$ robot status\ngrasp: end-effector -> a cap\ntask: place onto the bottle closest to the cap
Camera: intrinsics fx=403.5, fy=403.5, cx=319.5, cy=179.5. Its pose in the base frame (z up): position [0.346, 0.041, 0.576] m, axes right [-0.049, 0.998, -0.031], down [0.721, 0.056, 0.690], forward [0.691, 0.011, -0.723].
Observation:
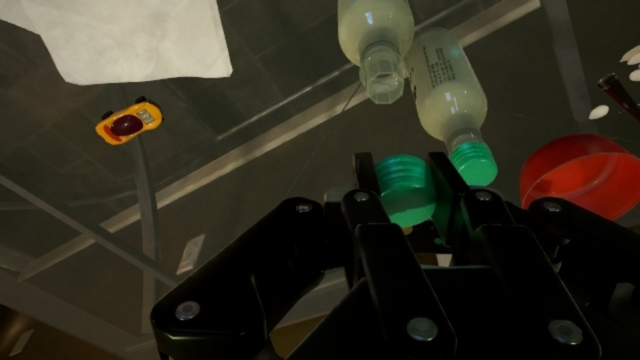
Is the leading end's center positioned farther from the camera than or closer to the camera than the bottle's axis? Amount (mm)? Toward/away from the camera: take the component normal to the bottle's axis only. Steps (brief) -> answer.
Leading end at [398, 176], bottle at [385, 88]
Gap along the axis ≈ 61.7 mm
Pushed straight on, it lands at [385, 96]
Its miss has a component of 7.6 px farther from the camera
Scale that way ≈ 1.66 px/mm
Offset = 7.6 / 1.66 = 4.6 mm
Answer: 4.6 mm farther
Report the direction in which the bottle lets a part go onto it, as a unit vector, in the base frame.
[0.00, 0.00, -1.00]
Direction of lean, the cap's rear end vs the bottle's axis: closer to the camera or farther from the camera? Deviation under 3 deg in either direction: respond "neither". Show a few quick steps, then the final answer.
If it were straight, the cap would be seen about 44° from end-on
It's seen about 45° from end-on
Its rear end leans 45 - 44 = 1° farther from the camera, so its leading end points closer to the camera
Answer: neither
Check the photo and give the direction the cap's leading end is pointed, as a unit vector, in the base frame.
[-0.02, -0.01, -1.00]
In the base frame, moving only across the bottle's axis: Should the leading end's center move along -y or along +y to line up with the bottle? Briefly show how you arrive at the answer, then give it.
Move right ≈ 0.3 mm, along [-0.29, 0.96, 0.00]
Move farther from the camera ≈ -4.6 mm, along [0.96, 0.29, 0.00]
y: 0.3 × 0.96 + -4.6 × 0.29 = -1.0 mm
Answer: -y
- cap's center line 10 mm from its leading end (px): [401, 194]
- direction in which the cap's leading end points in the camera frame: [0.02, -0.71, 0.71]
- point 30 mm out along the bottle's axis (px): [390, 122]
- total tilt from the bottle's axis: 1 deg
